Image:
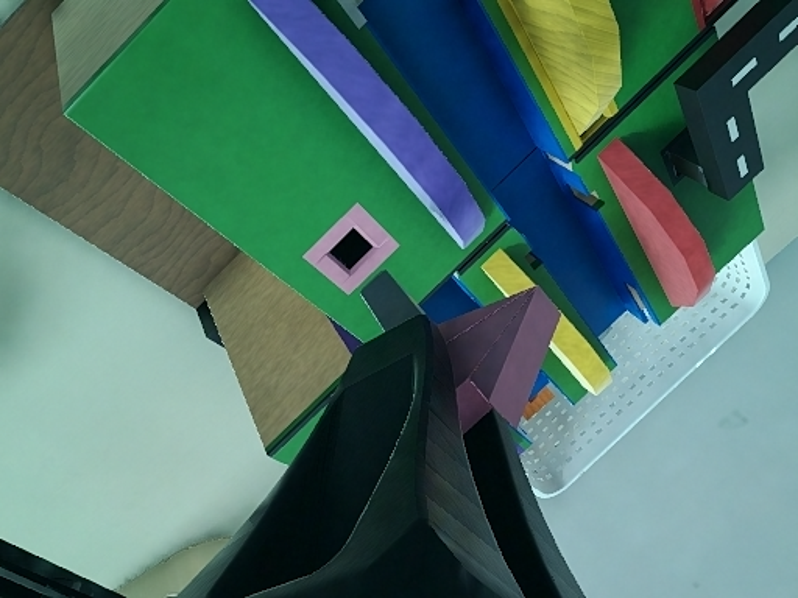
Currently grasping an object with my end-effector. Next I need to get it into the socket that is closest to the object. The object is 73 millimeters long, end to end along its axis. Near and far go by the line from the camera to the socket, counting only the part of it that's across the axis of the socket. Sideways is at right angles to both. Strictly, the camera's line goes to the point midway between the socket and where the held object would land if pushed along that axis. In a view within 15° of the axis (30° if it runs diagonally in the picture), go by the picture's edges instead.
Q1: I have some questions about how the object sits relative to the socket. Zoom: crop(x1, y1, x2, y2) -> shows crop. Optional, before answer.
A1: crop(240, 190, 450, 400)
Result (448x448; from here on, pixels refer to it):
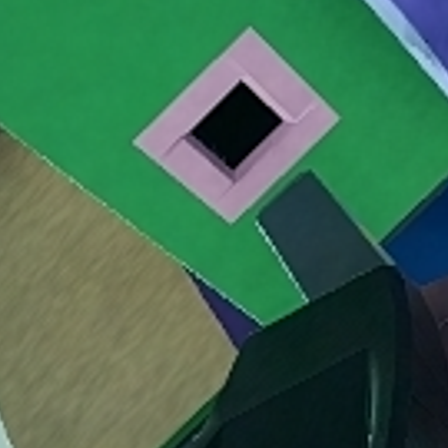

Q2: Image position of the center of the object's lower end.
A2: (298, 207)

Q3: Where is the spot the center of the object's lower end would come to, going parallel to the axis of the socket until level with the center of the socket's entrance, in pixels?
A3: (227, 119)

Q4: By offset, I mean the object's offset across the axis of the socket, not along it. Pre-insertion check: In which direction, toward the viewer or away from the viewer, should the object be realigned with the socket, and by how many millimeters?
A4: Away from the viewer, 3.0 mm

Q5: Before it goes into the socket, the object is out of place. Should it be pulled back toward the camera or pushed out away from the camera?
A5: Pushed out

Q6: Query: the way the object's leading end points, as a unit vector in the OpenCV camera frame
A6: [-0.30, -0.38, 0.88]

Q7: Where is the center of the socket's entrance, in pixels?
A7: (240, 129)

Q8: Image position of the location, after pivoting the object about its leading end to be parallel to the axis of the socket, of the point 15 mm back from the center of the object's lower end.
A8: (346, 268)

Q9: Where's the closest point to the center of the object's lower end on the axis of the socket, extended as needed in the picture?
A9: (311, 217)

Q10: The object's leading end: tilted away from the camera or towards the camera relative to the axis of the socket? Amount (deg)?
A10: 14° away

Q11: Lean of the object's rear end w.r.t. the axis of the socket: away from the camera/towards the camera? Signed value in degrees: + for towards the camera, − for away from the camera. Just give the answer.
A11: 14

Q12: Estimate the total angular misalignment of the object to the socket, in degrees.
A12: 14
